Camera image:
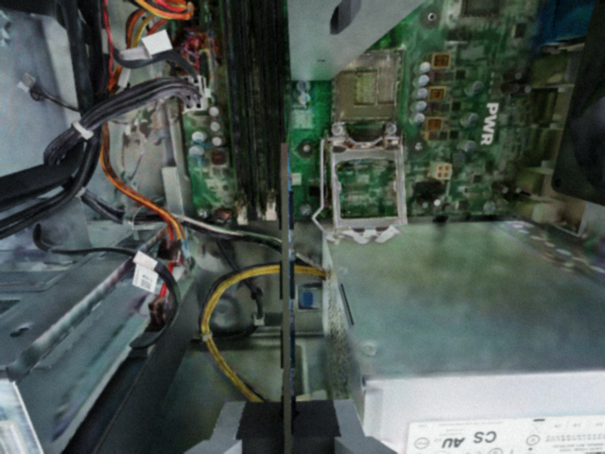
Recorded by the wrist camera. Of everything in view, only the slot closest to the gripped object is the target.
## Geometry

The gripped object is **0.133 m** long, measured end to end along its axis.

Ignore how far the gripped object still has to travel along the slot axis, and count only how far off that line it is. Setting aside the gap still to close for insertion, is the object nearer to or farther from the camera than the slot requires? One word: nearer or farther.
nearer

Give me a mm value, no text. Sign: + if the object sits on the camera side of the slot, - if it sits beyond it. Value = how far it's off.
1.6

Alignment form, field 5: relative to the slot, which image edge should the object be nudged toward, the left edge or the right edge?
Right edge

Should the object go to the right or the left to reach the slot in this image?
The right

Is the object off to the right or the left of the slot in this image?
The left

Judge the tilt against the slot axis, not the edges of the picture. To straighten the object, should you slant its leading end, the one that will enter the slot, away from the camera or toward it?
toward

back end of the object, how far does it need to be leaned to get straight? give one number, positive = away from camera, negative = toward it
+19°
